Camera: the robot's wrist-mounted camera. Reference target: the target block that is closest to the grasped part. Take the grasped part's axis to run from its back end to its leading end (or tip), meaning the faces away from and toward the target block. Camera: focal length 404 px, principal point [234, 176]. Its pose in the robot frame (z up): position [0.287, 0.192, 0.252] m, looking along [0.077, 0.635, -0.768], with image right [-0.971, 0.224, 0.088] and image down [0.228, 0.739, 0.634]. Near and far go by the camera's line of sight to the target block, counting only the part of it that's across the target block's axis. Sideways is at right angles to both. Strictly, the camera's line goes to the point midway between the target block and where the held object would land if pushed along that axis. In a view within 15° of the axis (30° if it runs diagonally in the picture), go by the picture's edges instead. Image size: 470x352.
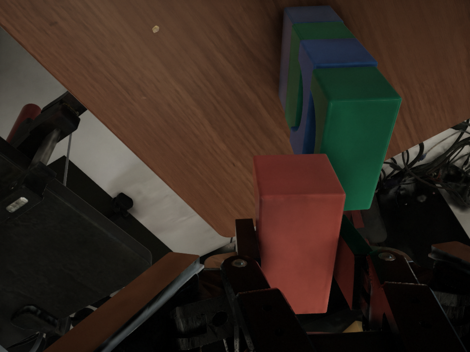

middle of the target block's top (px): [352, 162]
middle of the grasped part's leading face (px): [285, 214]
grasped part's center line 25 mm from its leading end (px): [294, 253]
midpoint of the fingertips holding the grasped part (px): [288, 238]
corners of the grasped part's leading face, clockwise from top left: [252, 154], [326, 152], [312, 263], [251, 265]
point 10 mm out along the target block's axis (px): [360, 177]
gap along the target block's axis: 0.9 cm
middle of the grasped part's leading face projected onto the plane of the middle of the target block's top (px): [281, 200]
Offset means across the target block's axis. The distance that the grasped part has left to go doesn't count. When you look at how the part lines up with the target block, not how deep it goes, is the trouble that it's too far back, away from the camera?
Yes
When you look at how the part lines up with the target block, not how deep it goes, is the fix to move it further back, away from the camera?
No
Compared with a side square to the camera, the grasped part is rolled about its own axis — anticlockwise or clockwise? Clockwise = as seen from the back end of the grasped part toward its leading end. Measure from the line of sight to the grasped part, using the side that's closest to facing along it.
clockwise
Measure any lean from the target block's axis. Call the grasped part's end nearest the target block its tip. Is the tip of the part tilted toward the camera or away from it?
away
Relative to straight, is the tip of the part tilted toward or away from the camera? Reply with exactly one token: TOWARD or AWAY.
AWAY
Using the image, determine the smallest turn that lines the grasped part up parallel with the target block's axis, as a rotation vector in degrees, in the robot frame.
[-8, -1, 0]
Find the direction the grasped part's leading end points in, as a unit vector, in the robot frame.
[-0.02, 0.14, -0.99]
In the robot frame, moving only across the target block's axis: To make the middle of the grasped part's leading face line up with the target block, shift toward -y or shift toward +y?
-y
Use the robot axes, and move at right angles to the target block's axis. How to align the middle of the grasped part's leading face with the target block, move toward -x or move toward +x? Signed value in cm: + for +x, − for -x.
-3.3
